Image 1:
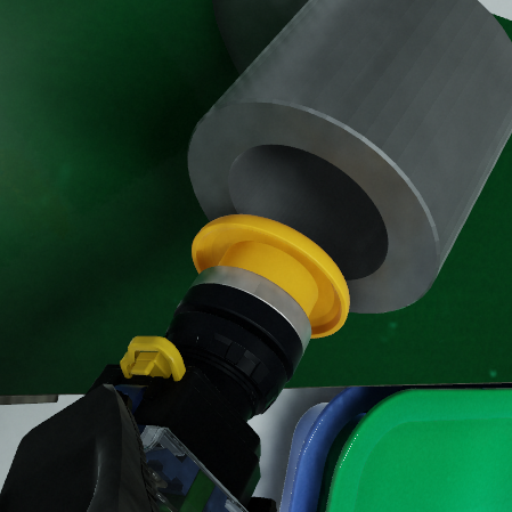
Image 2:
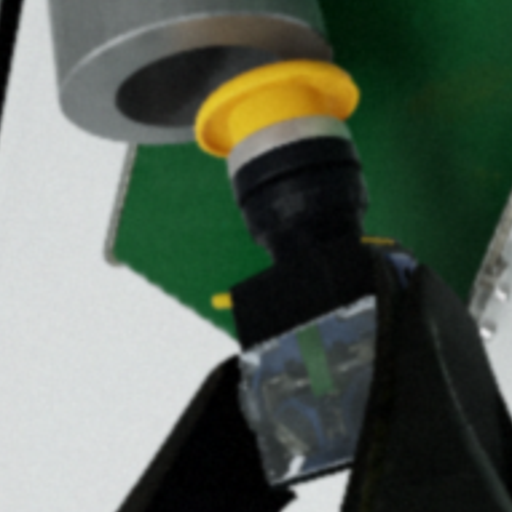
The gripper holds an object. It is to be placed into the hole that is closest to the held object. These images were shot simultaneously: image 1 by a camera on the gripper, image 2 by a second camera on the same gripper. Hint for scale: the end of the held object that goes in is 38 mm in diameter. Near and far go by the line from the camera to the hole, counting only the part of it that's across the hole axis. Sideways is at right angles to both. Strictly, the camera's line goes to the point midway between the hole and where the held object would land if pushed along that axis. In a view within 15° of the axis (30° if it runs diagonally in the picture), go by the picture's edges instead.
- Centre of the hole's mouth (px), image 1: [305, 215]
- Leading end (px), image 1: [277, 264]
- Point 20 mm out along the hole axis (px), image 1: [259, 281]
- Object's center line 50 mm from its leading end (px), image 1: [168, 462]
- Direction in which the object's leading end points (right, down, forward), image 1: [0.39, -0.67, 0.63]
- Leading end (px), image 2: [273, 99]
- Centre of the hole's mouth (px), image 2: [203, 90]
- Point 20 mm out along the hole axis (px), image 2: [221, 172]
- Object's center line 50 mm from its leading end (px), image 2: [339, 313]
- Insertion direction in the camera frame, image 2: [-0.26, -0.89, 0.38]
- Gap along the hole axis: 4.6 mm
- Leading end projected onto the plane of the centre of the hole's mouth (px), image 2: [268, 82]
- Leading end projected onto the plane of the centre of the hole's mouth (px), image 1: [286, 250]
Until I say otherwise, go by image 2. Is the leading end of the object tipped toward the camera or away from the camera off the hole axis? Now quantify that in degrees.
Away, 5 degrees
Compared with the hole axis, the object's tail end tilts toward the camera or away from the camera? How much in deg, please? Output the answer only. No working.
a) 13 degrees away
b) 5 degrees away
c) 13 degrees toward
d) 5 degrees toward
d
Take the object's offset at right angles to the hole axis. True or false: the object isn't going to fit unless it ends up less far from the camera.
True
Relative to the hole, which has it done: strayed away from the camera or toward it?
away
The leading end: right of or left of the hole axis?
Right
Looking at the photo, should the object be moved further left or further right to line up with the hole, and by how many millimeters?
Further left, 14.9 mm
